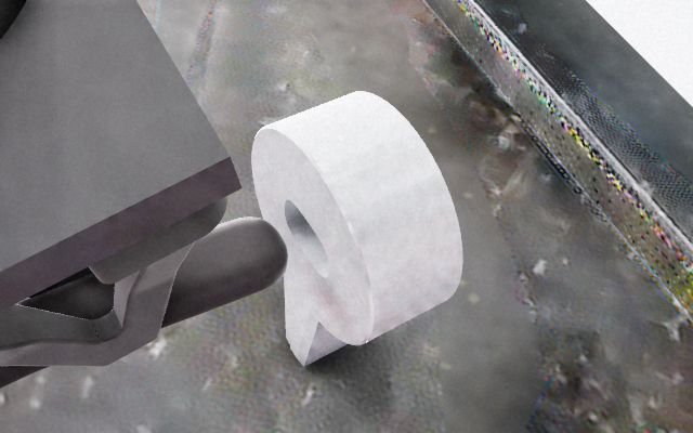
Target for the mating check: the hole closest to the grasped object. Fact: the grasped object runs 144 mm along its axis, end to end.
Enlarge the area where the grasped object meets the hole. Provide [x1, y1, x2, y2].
[10, 70, 360, 420]
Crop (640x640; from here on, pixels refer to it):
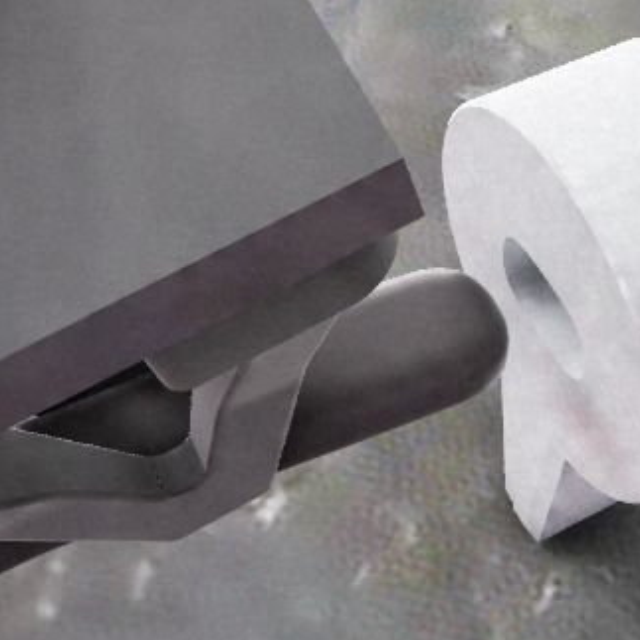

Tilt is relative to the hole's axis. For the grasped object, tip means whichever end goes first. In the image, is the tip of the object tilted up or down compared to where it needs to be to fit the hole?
down

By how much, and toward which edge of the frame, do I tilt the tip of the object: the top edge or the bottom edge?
3.5° toward the top edge

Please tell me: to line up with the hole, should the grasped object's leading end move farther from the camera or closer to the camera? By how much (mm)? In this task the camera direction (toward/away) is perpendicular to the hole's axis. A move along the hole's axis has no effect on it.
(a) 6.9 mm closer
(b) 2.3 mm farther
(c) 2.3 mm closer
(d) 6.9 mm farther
c

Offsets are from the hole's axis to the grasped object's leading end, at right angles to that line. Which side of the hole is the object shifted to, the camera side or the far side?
The far side, 2.3 mm.
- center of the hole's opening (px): (542, 307)
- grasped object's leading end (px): (497, 314)
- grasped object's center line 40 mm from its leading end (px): (208, 422)
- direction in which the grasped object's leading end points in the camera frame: [0.86, -0.32, 0.39]
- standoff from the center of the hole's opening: 5.4 mm
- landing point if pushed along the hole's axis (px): (532, 298)
